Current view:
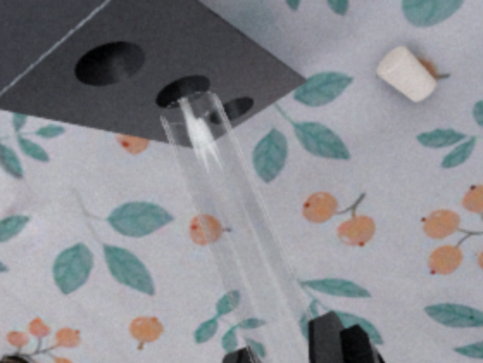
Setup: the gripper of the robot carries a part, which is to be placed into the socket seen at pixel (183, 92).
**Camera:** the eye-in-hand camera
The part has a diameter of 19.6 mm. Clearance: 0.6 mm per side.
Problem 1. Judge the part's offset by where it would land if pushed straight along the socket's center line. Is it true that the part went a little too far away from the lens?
No
